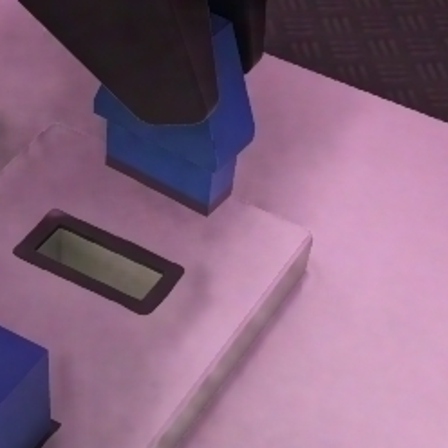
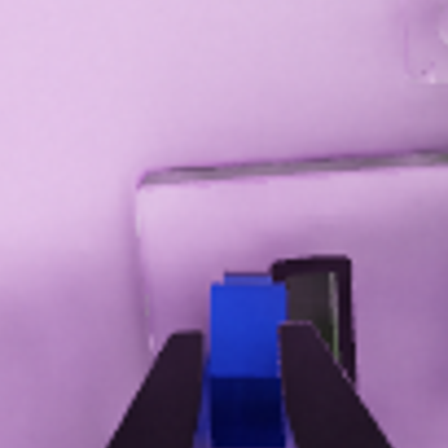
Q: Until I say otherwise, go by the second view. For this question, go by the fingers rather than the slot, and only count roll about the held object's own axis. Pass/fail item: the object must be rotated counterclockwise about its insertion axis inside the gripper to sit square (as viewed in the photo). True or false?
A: True

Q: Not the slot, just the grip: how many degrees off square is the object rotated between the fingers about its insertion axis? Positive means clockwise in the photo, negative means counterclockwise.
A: 5°

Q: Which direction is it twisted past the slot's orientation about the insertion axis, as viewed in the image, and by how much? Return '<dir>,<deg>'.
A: clockwise,5

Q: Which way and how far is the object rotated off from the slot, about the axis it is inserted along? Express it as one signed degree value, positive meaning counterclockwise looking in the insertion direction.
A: -5°

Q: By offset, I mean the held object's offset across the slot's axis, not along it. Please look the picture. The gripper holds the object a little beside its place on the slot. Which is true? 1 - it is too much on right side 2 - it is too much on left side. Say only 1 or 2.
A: 2

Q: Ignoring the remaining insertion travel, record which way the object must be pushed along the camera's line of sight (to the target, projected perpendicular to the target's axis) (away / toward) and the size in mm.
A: Away, 6 mm

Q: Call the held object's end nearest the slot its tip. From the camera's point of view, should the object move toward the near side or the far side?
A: Toward the far side.

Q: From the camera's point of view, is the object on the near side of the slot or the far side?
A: The near side.
